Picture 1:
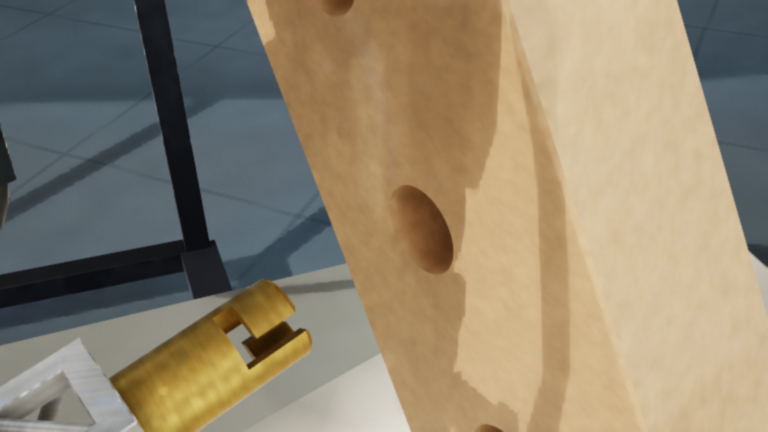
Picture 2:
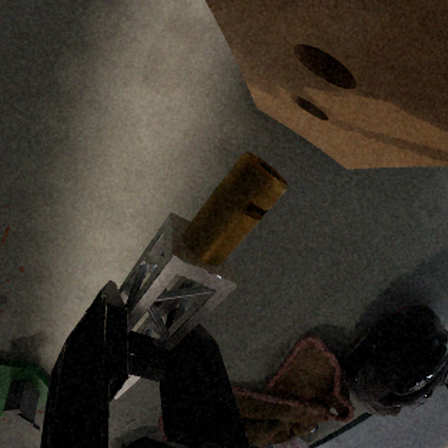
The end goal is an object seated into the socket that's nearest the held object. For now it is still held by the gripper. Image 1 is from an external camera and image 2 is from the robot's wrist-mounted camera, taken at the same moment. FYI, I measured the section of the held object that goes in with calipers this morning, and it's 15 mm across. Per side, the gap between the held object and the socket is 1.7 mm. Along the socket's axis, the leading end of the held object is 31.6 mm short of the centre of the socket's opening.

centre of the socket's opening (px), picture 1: (420,230)
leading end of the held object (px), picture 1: (288,313)
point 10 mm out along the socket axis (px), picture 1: (379,251)
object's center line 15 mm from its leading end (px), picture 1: (213,364)
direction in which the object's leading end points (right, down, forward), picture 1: [0.78, -0.51, 0.37]
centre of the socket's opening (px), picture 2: (324,67)
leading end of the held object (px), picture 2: (267,168)
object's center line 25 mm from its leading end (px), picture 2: (213,234)
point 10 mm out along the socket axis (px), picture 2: (306,96)
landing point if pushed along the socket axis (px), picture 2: (328,72)
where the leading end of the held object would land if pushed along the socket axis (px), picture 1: (428,239)
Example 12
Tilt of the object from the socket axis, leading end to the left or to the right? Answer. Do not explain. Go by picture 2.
right
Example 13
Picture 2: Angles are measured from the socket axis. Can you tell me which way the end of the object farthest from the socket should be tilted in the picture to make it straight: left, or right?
Right
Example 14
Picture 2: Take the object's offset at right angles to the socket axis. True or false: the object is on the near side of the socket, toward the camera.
False
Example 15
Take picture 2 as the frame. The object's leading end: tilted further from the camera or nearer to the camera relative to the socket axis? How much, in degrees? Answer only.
8 degrees nearer
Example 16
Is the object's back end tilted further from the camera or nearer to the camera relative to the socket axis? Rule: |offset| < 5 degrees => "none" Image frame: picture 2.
further
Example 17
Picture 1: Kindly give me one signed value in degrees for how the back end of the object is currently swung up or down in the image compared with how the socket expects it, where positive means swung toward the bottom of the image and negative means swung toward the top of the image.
+6°
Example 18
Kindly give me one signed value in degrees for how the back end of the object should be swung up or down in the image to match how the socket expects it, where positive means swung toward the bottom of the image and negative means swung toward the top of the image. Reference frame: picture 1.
-6°
